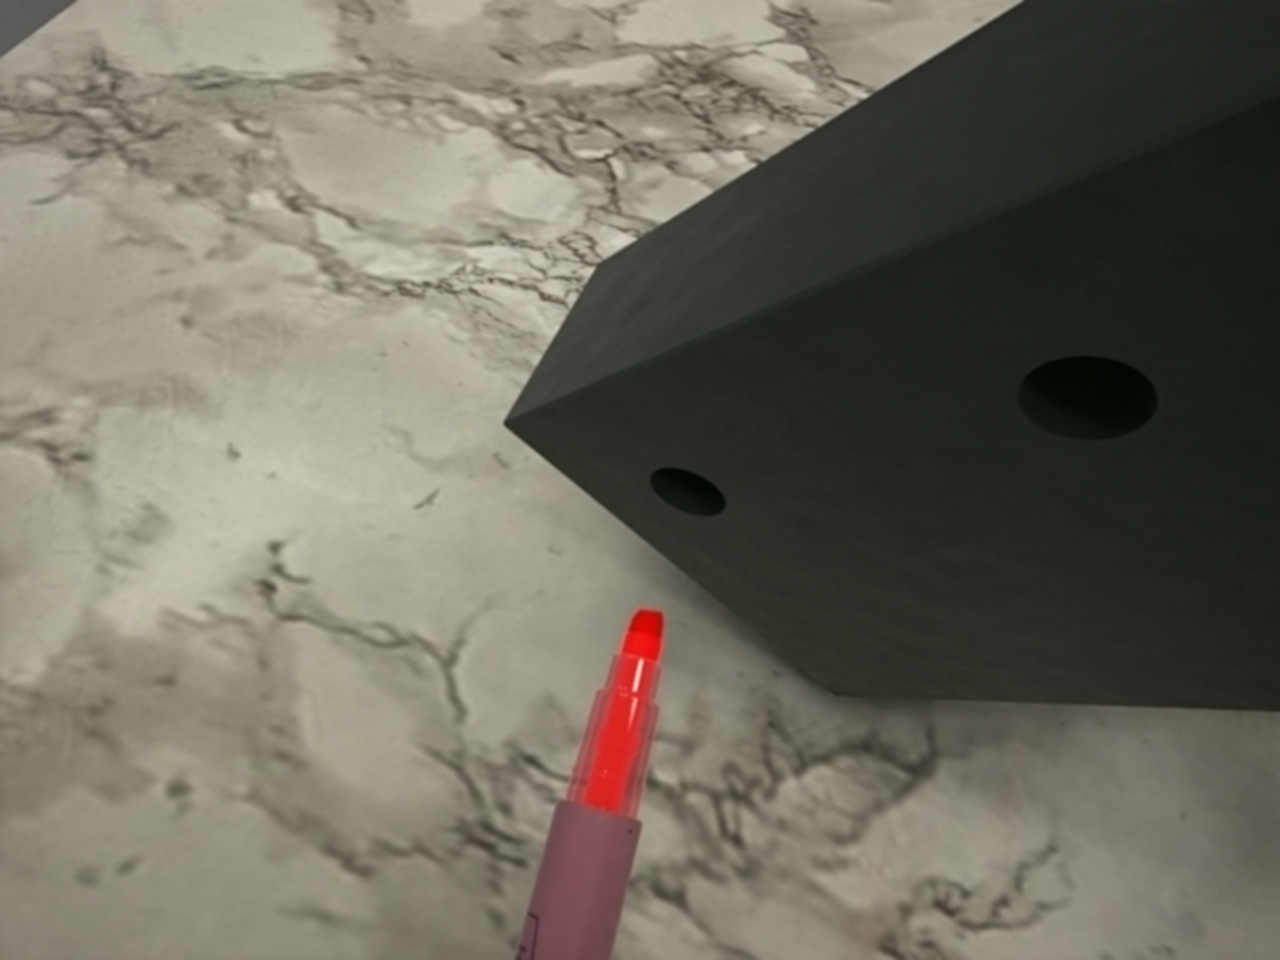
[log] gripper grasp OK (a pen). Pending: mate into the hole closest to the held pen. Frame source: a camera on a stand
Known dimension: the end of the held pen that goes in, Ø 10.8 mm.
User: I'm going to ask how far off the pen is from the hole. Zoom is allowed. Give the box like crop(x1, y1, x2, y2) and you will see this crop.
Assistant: crop(320, 290, 990, 960)
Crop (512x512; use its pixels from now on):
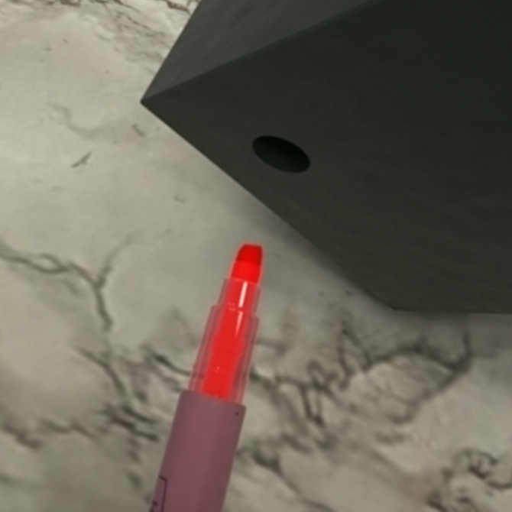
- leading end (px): (254, 241)
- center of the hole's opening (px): (280, 154)
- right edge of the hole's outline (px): (309, 167)
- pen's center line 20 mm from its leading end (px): (224, 358)
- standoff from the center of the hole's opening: 18.1 mm
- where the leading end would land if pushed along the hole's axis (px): (289, 158)
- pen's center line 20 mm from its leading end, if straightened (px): (207, 350)

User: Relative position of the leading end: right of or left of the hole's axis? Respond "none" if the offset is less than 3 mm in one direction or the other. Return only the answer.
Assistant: none

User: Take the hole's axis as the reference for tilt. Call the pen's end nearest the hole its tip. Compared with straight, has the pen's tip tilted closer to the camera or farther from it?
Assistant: Closer to the camera.

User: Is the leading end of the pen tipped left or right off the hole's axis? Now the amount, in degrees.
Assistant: 9° left

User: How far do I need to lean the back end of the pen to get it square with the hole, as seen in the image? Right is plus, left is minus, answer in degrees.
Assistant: -9°
